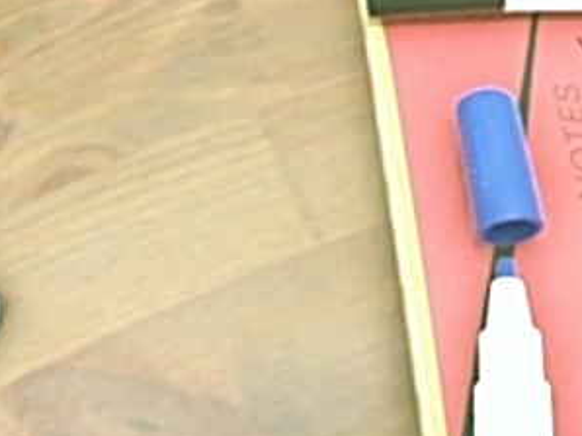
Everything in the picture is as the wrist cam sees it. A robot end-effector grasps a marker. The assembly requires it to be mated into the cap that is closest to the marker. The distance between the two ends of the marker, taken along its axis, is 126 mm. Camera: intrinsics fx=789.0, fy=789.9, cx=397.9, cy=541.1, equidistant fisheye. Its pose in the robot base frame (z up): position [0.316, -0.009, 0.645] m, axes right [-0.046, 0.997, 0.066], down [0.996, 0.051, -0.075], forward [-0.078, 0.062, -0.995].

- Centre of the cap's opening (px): (510, 231)
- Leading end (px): (505, 260)
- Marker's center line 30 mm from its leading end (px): (511, 392)
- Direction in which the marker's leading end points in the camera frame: [0.00, -0.99, 0.16]
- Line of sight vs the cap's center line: 65.7°
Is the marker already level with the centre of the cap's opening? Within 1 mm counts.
No
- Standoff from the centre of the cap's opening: 7 mm
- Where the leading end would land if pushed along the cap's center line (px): (499, 229)
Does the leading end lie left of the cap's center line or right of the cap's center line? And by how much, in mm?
Left, 2 mm
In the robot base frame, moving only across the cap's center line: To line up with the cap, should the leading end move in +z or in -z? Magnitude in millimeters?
-z, 1 mm
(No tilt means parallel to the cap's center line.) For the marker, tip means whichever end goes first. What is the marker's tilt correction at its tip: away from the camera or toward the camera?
The tip needs 7.2° toward the camera.
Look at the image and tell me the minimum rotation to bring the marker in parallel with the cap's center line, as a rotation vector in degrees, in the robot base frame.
[-1, 5, 8]
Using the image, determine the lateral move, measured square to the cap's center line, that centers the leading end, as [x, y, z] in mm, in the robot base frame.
[-0.5, 2.6, -1.2]
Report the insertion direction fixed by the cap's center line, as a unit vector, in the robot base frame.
[-0.98, -0.17, 0.01]
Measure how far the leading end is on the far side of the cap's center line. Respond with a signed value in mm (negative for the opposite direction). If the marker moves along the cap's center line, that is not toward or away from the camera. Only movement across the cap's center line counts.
-2
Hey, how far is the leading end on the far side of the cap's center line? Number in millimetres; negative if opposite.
-2
